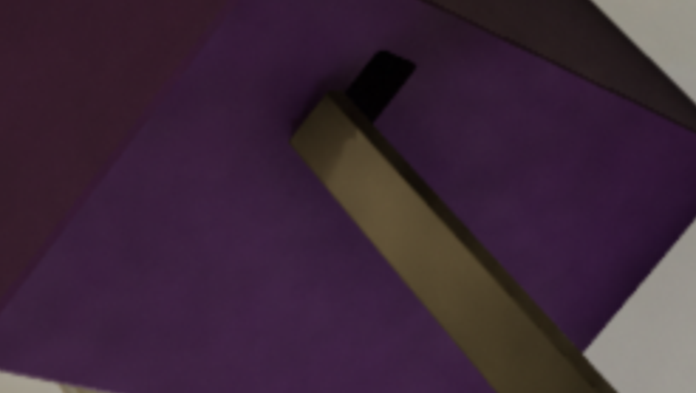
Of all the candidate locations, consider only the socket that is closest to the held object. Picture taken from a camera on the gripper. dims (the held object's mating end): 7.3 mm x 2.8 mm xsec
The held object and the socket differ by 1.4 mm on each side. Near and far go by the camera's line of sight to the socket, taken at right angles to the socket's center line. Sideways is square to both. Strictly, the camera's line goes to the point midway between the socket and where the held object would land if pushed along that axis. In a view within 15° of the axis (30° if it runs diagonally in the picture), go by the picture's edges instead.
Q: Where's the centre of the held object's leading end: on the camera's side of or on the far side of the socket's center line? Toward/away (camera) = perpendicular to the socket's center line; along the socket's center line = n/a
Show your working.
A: Leading end at [315, 116], socket at [364, 100]
Gap along the axis ≈ 0.8 mm
Pushed straight in, it lands at [310, 110]
Its miss has a component of 26.7 px towards the camera
Scale that way ≈ 7.43 px/mm
Offset = 26.7 / 7.43 = 3.6 mm
Answer: camera's side
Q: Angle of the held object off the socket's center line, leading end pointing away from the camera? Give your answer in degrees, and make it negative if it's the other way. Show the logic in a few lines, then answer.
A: Leading end at [315, 116]
20 mm back along its center line: [462, 286]
If it were straight, that would be at [437, 267]
The difference has a component of 39.3 px away from the camera
At about 6.98 px/mm, that's 39.3 / 6.98 = 5.6 mm
Its back end leans asin(5.6 / 20) = 16° that way, so its leading end points towards the camera
Answer: -16
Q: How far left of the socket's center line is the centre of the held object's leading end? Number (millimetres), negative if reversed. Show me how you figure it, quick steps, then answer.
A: Leading end at [315, 116], socket at [364, 100]
Gap along the axis ≈ 0.8 mm
Pushed straight in, it lands at [310, 110]
Its miss has a component of 48.1 px left
Scale that way ≈ 11.67 px/mm
Offset = 48.1 / 11.67 = 4.1 mm
Answer: 4.1
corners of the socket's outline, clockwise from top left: [379, 47], [419, 65], [350, 152], [309, 136]
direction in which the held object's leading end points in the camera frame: [-0.64, -0.69, 0.35]
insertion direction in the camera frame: [-0.54, -0.58, 0.60]
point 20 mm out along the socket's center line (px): [488, 247]
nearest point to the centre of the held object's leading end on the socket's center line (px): [369, 106]
